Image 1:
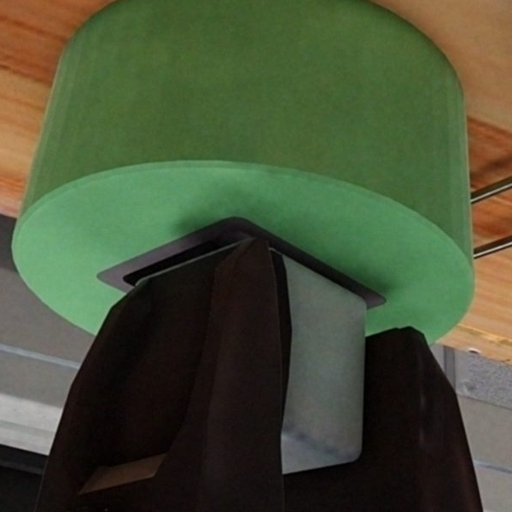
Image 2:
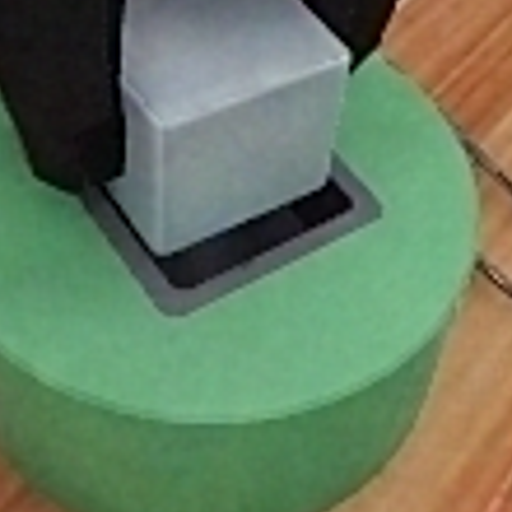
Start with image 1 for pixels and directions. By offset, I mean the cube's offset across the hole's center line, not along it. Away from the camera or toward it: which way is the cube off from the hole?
toward

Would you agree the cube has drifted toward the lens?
Yes

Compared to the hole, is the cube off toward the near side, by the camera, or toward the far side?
Toward the near side, 3.0 mm.

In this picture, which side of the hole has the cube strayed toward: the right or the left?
It has strayed toward the right.

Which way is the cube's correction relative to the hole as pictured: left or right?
Left

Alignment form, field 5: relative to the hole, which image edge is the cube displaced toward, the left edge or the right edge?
Right edge
